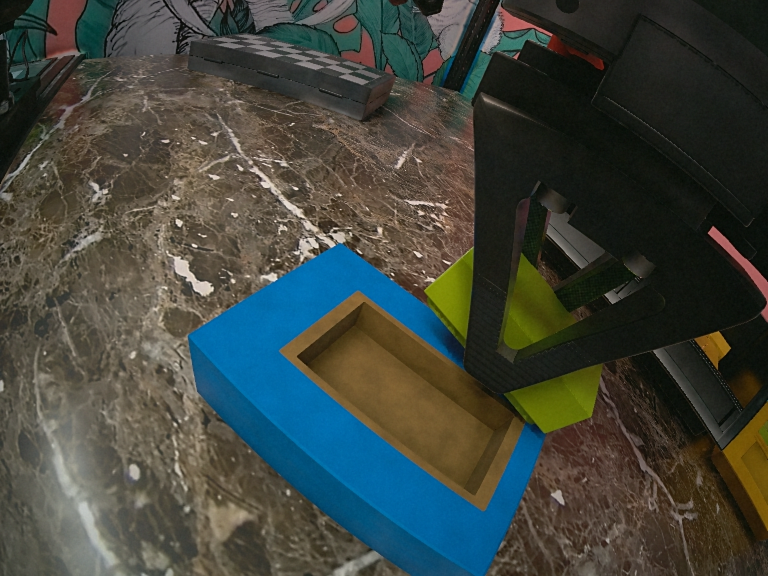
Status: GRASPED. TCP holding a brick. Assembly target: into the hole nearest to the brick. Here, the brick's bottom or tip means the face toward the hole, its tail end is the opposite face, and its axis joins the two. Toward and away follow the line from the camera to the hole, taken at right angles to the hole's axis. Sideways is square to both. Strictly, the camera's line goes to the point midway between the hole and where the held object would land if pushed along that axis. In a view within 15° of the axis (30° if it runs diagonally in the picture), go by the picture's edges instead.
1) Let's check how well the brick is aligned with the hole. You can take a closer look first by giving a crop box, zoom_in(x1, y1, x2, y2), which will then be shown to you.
zoom_in(140, 136, 580, 576)
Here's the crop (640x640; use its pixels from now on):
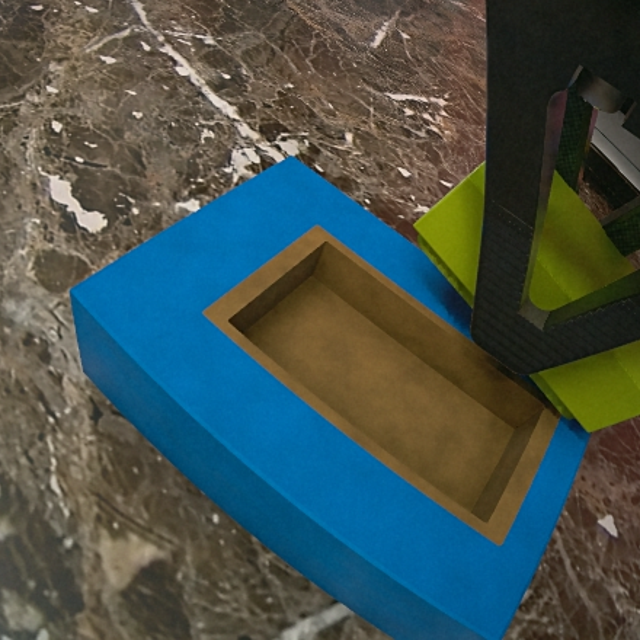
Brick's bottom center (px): (516, 306)
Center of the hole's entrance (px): (398, 370)
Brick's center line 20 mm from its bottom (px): (578, 269)
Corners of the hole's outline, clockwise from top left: (226, 320), (326, 240), (545, 405), (487, 524)
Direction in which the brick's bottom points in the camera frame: [-0.50, 0.50, 0.71]
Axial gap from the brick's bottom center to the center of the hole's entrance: 10.4 mm
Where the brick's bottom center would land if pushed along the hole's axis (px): (495, 329)

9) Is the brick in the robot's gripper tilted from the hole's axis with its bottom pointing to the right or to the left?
Left

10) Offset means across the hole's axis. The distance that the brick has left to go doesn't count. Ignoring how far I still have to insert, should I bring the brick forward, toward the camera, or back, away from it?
I should bring it forward.

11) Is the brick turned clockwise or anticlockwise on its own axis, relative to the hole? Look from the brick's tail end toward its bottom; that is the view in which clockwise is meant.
Clockwise

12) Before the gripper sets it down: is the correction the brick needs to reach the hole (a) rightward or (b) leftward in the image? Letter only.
b

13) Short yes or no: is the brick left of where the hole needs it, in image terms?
No
